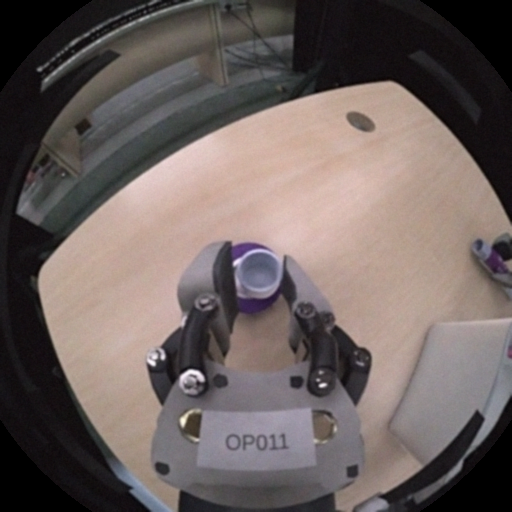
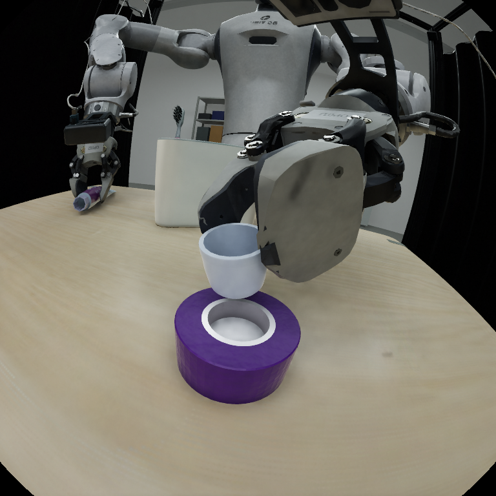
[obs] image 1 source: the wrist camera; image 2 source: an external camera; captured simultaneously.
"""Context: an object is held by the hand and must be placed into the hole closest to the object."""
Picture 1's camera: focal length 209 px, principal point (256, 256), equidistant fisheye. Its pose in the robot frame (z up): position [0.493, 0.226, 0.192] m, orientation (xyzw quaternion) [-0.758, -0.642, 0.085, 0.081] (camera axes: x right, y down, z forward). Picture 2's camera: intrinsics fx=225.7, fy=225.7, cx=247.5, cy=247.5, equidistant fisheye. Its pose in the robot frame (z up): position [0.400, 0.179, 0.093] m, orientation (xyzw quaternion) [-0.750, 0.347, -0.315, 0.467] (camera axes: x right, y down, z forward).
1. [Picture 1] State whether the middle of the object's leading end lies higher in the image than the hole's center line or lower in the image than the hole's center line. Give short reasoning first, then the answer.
Bottom at (260, 282), hole at (248, 277)
Gap along the axis ≈ 13.6 mm
Pushed straight in, it lands at (260, 284)
Its miss has a component of 7.1 px toward the bottom of the picture
Scale that way ≈ 1.25 px/mm
Offset = 7.1 / 1.25 = 5.7 mm
Final answer: Lower
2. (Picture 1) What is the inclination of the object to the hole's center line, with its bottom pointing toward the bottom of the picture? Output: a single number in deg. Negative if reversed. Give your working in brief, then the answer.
Bottom at (260, 282)
20 mm back along its center line: (259, 271)
If it were straight, that would be at (260, 279)
The difference has a component of 7.9 px toward the top of the picture
At about 1.56 px/mm, that's 7.9 / 1.56 = 5.1 mm
Its top leans asin(5.1 / 20) = 15° that way, so its bottom points toward the bottom of the picture
Final answer: 15
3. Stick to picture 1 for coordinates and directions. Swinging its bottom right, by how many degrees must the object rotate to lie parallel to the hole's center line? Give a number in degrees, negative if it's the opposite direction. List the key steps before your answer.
Bottom at (260, 282)
20 mm back along its center line: (259, 271)
If it were straight, that would be at (260, 279)
The difference has a component of 0.3 px left
At about 1.58 px/mm, that's 0.3 / 1.58 = 0.2 mm
Its top leans asin(0.2 / 20) = 1° that way, so its bottom points right
Final answer: -1
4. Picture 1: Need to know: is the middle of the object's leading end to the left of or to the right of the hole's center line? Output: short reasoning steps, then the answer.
Bottom at (260, 282), hole at (248, 277)
Gap along the axis ≈ 13.6 mm
Pushed straight in, it lands at (260, 284)
Its miss has a component of 12.1 px right
Scale that way ≈ 1.26 px/mm
Offset = 12.1 / 1.26 = 9.6 mm
Final answer: Right
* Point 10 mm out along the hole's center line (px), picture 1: (247, 275)
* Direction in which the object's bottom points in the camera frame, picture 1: [0.03, 0.47, 0.88]
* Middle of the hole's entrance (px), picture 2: (239, 319)
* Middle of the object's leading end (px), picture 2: (237, 281)
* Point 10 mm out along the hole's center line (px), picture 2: (241, 301)
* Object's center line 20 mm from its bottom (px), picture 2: (234, 244)
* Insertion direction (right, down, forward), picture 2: [-0.15, 0.92, 0.37]
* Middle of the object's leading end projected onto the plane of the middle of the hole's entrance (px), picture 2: (233, 304)
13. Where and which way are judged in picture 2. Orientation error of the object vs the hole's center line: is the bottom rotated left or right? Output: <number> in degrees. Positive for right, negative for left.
9
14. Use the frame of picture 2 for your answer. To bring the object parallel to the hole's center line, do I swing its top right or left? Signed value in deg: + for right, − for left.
9
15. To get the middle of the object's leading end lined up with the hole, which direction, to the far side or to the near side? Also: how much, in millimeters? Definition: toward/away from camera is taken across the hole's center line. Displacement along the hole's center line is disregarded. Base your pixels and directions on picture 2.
Near side, 10.6 mm
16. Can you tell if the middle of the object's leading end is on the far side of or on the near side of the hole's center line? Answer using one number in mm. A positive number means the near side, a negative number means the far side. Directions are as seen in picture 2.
-10.6
